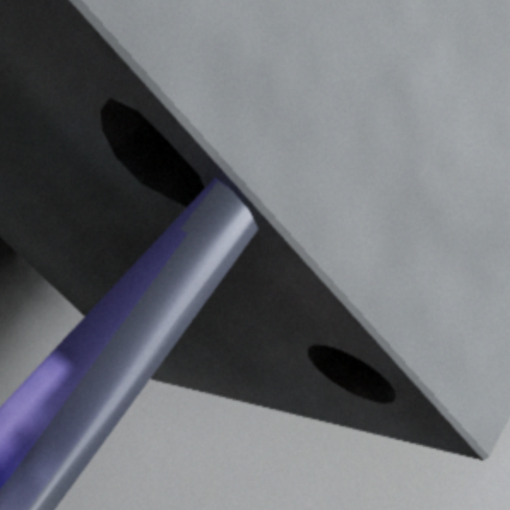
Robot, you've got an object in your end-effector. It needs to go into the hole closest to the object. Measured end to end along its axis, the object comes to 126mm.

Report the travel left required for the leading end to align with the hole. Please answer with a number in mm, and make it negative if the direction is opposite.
7.5

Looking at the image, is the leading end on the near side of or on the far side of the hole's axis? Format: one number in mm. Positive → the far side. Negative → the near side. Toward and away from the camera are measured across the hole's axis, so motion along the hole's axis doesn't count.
-4.5

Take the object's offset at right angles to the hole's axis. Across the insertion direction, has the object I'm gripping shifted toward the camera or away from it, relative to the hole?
It has shifted toward the camera.

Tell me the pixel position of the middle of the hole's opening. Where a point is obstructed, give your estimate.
(149,158)

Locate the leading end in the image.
(235,206)

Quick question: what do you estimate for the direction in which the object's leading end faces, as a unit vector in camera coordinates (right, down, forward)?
[0.64, -0.70, 0.31]

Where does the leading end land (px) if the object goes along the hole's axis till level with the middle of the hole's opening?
(243,194)
